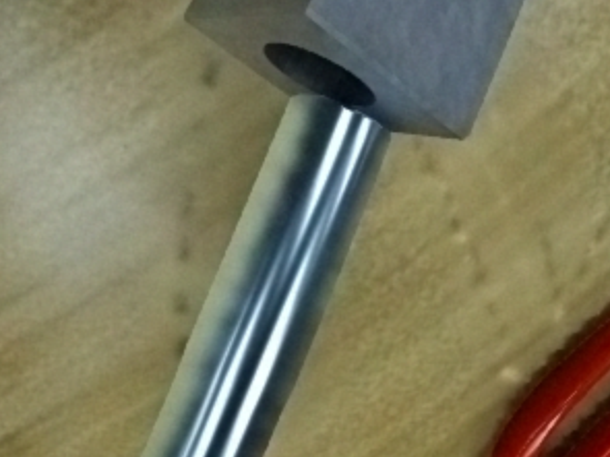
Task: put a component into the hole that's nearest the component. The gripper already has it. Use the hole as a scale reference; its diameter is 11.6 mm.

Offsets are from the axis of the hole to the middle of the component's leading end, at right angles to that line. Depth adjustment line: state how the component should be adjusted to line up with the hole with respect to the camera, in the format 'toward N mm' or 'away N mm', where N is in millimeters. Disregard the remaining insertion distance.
toward 5.9 mm

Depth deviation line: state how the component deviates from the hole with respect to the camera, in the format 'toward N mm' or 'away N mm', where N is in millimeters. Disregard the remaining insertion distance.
away 5.9 mm

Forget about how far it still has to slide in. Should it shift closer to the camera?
Yes

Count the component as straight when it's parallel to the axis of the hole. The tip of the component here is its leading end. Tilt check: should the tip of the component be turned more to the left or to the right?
right

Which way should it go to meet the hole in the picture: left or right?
Left

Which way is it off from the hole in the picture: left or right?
Right

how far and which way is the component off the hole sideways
3.7 mm right
